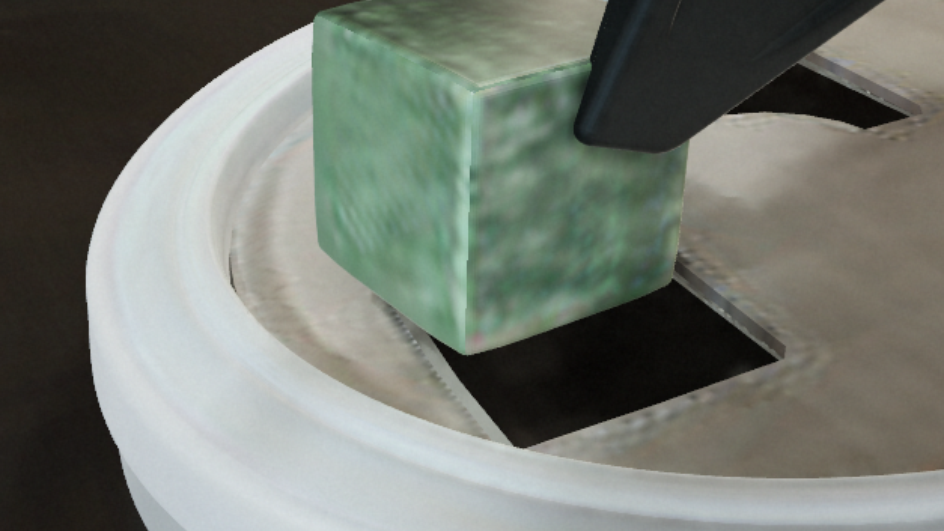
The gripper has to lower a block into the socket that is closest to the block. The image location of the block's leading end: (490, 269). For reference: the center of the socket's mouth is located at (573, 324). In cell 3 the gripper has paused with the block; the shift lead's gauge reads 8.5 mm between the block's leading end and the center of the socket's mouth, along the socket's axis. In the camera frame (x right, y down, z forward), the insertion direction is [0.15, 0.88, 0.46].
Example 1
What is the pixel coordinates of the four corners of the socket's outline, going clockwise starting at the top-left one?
(379, 298), (626, 218), (797, 354), (504, 460)

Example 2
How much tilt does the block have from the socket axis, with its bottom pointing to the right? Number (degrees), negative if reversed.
-8

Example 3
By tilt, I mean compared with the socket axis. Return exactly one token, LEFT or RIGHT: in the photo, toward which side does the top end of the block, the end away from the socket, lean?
RIGHT

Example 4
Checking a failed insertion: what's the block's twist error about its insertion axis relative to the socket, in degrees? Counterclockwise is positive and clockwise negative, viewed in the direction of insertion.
13°

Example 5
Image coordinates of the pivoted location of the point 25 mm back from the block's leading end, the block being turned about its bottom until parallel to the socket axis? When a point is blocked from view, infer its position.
(463, 66)

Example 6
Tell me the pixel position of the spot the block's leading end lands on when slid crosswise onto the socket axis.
(566, 261)

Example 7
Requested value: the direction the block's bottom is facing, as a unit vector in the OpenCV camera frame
[0.00, 0.90, 0.43]

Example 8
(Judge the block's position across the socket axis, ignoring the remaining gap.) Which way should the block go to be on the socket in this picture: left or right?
right

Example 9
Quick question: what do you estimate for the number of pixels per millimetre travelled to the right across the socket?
8.8

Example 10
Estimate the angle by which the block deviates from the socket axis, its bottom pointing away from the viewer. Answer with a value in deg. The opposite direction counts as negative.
-3

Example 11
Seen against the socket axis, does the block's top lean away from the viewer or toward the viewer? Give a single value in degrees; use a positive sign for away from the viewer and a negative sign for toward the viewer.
3

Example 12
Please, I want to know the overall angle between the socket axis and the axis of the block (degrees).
9 deg
